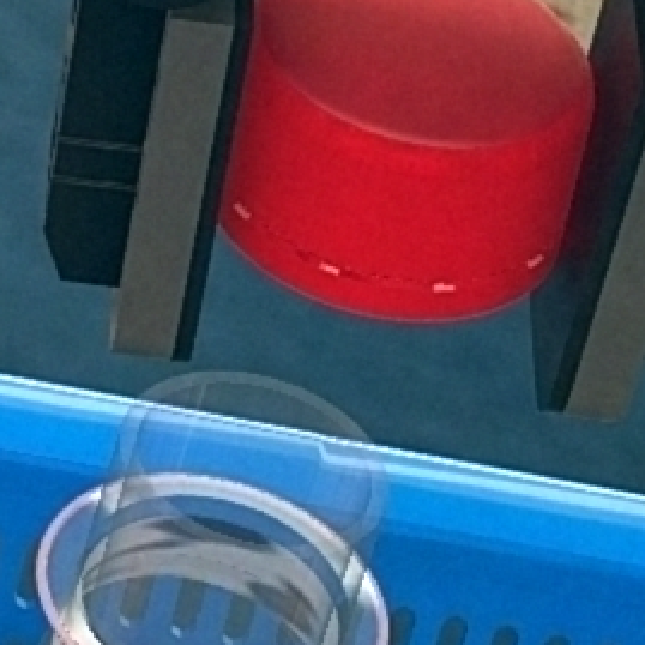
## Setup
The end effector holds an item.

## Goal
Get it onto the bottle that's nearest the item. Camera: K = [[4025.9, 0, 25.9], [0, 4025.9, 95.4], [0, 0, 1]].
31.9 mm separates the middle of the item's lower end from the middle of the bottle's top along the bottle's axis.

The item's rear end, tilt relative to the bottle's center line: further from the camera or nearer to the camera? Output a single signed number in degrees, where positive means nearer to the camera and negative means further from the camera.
2.1
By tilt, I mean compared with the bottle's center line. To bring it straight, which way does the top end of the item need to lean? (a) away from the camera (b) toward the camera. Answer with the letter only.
a
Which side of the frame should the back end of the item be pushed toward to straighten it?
Right
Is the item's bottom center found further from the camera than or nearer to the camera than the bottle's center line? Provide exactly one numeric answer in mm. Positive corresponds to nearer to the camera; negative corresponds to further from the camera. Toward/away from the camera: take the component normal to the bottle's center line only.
0.8
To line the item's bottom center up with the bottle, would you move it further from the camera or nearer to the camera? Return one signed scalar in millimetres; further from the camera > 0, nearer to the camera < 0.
0.8
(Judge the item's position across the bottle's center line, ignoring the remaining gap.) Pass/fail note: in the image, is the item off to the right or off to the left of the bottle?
Off to the right
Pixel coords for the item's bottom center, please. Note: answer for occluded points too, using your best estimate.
(382, 203)
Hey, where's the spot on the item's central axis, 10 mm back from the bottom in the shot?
(405, 110)
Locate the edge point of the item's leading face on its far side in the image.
(413, 101)
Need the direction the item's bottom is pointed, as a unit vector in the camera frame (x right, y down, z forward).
[-0.14, 0.79, 0.60]
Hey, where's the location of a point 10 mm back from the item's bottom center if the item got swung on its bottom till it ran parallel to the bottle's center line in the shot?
(412, 109)
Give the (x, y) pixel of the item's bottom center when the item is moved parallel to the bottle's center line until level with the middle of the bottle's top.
(295, 480)
